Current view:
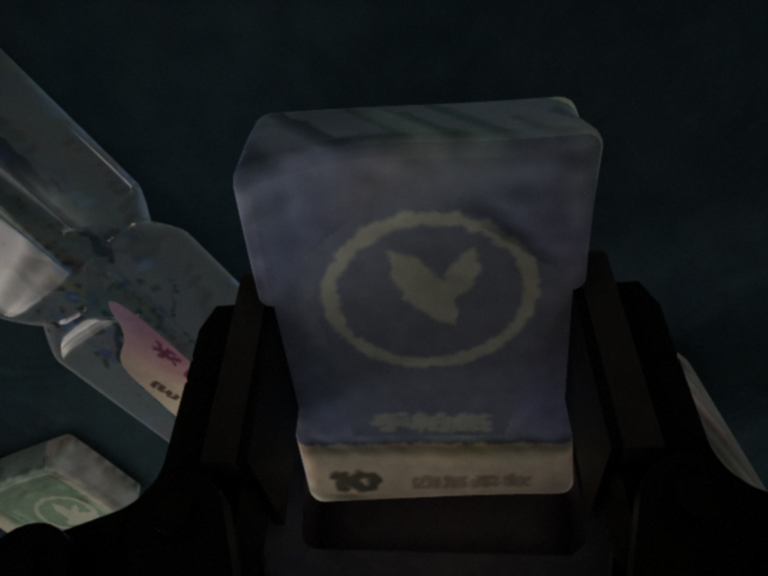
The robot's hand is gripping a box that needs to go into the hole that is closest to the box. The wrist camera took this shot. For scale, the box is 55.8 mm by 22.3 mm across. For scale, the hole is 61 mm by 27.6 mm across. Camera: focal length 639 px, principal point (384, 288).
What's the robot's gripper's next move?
Swing the box's rear end 6.4° towards the camera, pivoting on its leading end. Turn it 2.1° clockwise, as seen from its rear end. Move the box 3.2 mm towards the camera. Then push it straight in.
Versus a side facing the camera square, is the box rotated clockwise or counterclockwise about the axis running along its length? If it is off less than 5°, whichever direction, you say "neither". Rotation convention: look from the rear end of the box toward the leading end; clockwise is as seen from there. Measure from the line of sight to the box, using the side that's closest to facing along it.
neither
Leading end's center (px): (435, 462)
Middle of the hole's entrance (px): (436, 492)
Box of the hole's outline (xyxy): [302, 439, 585, 555]
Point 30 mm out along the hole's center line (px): (426, 403)
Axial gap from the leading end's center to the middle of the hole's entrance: 6.8 mm
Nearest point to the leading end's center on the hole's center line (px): (434, 474)
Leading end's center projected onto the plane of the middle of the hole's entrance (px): (437, 479)
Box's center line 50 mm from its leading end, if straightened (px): (417, 283)
